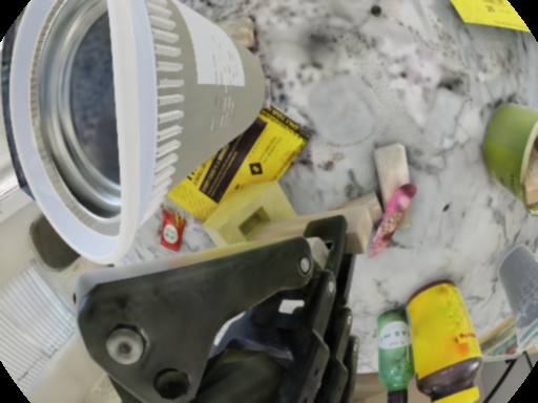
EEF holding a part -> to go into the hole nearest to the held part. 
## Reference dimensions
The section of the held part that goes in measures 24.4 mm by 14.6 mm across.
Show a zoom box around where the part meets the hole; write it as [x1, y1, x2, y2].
[190, 160, 400, 370]
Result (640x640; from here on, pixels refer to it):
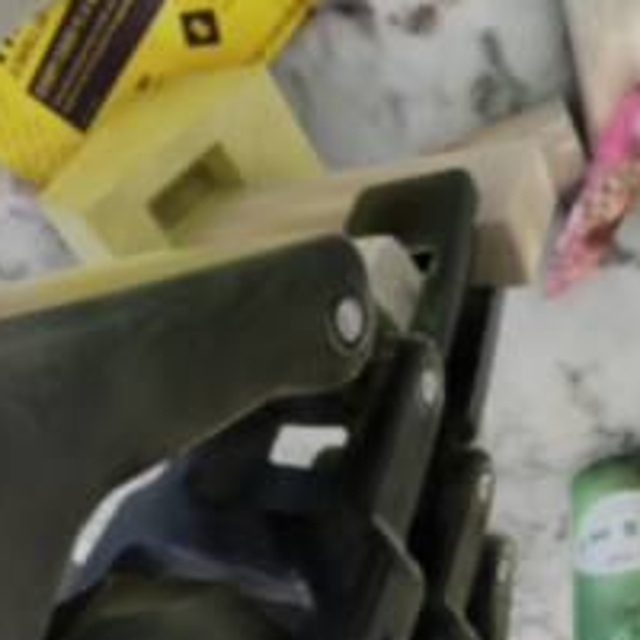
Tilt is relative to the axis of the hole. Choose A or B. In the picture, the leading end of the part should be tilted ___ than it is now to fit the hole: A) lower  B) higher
B
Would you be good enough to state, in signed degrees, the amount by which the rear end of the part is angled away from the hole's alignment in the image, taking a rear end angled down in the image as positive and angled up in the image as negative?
-12°
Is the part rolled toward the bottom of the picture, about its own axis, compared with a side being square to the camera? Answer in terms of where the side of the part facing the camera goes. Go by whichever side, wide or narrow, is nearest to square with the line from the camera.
Yes
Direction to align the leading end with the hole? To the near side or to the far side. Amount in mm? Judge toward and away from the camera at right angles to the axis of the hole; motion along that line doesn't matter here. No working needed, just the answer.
6.3 mm to the near side
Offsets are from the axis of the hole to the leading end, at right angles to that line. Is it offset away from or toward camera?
Away
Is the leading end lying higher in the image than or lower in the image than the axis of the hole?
Lower
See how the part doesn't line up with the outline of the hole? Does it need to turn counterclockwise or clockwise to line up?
counterclockwise
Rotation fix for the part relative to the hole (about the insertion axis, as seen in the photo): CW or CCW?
CCW
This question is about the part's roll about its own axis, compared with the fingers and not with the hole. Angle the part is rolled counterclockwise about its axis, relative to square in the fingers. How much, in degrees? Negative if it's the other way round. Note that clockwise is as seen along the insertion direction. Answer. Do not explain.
-4
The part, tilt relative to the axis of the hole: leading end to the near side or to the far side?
Near side
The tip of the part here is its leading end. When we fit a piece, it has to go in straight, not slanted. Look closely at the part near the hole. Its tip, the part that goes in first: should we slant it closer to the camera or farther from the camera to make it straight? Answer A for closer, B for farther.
B
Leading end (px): (224, 240)
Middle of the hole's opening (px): (198, 196)
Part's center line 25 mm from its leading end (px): (306, 233)
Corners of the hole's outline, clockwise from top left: (142, 204), (218, 139), (249, 188), (178, 254)
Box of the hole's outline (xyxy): [142, 139, 249, 254]
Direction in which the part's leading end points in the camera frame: [-0.71, 0.18, 0.68]
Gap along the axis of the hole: 5.1 mm
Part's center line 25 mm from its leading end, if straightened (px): (288, 256)
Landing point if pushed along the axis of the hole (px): (212, 238)
